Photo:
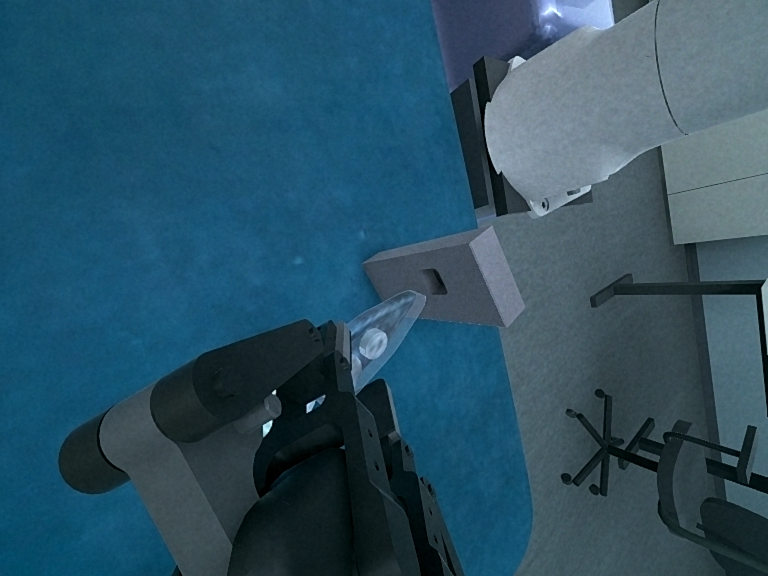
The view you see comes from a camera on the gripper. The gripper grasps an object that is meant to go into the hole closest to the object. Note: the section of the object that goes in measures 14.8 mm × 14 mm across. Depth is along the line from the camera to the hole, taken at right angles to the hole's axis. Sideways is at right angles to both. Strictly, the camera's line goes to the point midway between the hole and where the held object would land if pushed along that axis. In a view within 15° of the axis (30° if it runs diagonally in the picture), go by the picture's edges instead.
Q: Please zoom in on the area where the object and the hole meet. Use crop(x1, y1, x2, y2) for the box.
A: crop(370, 240, 500, 370)
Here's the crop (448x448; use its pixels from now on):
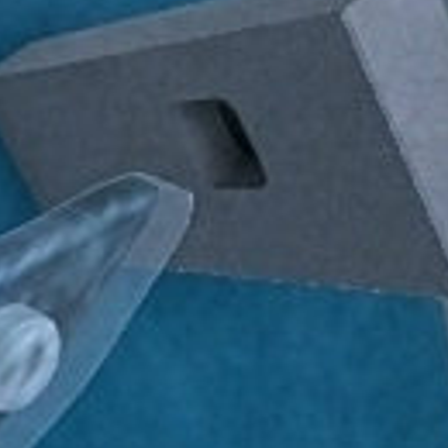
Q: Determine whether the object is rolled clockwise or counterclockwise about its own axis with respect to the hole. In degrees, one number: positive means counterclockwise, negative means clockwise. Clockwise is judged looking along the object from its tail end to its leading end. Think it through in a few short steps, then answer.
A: Across its leading end, its midline runs from (141, 174) to (198, 197)
Matched to the hole, that would run from (146, 186) to (193, 185)
So it's rolled about 25° clockwise
So: -25
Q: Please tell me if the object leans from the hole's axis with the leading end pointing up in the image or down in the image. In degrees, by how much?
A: up, 4°
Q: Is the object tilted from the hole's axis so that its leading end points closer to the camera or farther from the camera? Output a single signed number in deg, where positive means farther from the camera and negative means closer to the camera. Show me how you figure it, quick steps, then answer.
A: If it were straight, the object would be seen about 59° from end-on
It's seen about 59° from end-on
Its tail end leans 59 - 59 = 0°
So: 0
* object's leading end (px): (169, 185)
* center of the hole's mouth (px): (216, 145)
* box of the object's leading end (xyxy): [140, 168, 198, 204]
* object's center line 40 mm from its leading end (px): (17, 331)
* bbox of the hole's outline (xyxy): [163, 96, 273, 188]
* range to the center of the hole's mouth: 19.5 cm
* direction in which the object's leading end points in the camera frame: [0.67, -0.59, 0.46]
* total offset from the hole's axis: 0.4 mm
